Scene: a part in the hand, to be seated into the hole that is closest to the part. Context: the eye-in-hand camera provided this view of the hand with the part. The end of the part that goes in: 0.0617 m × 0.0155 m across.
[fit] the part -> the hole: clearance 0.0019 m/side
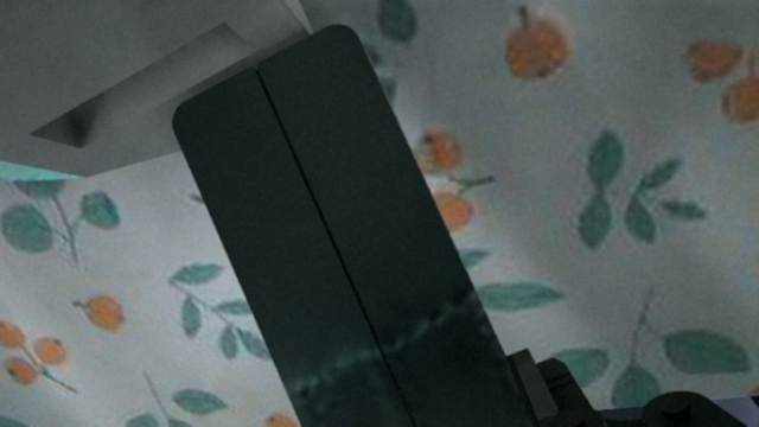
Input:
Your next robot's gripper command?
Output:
Tilt the part's rear end 6 deg nearer to the camera, pivoting on its leading end. Shift the part 34.0 mm to the left. Then push it straight in.
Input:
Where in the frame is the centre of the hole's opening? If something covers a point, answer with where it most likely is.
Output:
[145, 91]
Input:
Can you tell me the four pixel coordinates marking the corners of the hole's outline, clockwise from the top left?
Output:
[27, 134], [224, 21], [256, 50], [81, 148]
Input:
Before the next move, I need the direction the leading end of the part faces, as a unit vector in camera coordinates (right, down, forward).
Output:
[-0.41, -0.91, 0.05]
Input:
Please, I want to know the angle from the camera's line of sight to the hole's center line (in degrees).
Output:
60
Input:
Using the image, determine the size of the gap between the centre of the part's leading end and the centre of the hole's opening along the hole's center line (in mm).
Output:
5.1
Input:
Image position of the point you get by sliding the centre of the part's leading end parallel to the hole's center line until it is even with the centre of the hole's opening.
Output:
[257, 57]
